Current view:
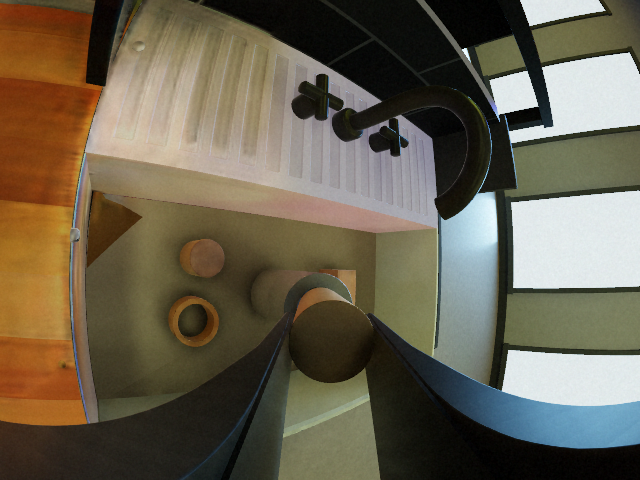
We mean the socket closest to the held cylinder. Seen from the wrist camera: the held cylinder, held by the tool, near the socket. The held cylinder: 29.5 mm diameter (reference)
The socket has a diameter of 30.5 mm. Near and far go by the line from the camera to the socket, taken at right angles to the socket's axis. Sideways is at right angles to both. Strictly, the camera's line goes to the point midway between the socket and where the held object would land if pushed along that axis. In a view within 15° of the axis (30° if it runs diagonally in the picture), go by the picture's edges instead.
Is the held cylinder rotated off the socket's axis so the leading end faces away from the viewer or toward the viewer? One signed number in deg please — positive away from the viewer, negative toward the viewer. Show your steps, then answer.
Leading end at (320, 310)
50 mm back along its center line: (325, 323)
If it were straight, that would be at (352, 325)
The difference has a component of 24.1 px toward the viewer
At about 1.9 px/mm, that's 24.1 / 1.9 = 12.7 mm
Its tail end leans asin(12.7 / 50) = 15° that way, so its leading end points away from the viewer
Final answer: 15

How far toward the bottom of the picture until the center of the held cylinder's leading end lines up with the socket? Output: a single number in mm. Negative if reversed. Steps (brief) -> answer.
Leading end at (320, 310), socket at (319, 309)
Gap along the axis ≈ 4.2 mm
Pushed straight in, it lands at (318, 309)
Its miss has a component of 0.0 px toward the top of the picture
Scale that way ≈ 1.51 px/mm
Offset = 0.0 / 1.51 = 0.0 mm
Final answer: 0.0

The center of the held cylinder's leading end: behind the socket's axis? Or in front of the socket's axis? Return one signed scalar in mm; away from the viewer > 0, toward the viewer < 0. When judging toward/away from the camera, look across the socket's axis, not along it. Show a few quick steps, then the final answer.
Leading end at (320, 310), socket at (319, 309)
Gap along the axis ≈ 4.2 mm
Pushed straight in, it lands at (318, 309)
Its miss has a component of 0.4 px toward the viewer
Scale that way ≈ 1.43 px/mm
Offset = 0.4 / 1.43 = 0.3 mm
Final answer: -0.3

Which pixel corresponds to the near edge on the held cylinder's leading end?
(300, 299)

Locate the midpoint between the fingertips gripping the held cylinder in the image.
(325, 319)

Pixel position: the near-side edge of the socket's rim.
(299, 299)

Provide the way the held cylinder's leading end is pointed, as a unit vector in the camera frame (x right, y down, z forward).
[-0.04, 0.12, 0.99]

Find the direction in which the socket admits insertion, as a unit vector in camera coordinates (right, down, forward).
[-0.31, 0.08, 0.95]

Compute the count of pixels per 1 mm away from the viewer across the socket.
1.4

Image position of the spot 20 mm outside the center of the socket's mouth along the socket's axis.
(329, 314)
